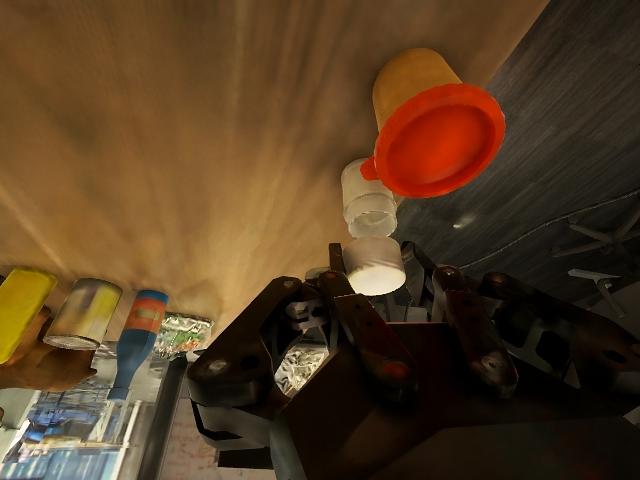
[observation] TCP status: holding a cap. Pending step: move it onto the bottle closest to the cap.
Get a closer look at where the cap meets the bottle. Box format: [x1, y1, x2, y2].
[320, 180, 430, 290]
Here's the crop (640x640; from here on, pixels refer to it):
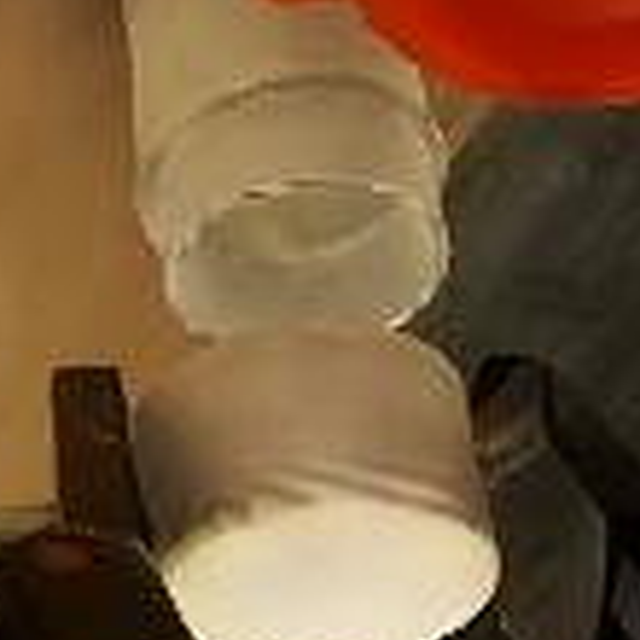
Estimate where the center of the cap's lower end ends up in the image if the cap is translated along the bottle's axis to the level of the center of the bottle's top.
(275, 289)
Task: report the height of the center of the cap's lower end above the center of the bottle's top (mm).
16.9 mm
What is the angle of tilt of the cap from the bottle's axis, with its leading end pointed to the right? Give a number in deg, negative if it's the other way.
0
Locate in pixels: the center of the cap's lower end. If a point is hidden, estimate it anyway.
(295, 422)
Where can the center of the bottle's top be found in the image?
(306, 275)
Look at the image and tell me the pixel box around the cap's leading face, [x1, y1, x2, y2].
[131, 319, 463, 508]
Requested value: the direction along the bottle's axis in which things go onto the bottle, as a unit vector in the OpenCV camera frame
[-0.02, -0.80, 0.60]
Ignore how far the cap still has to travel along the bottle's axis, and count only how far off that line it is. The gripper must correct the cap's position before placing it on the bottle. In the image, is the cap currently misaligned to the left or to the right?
To the left
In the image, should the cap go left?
No
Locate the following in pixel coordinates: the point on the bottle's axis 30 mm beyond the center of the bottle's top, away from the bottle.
(349, 522)
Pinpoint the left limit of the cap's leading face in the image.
(131, 447)
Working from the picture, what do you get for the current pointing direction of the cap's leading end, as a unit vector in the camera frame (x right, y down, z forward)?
[-0.02, -0.80, 0.60]
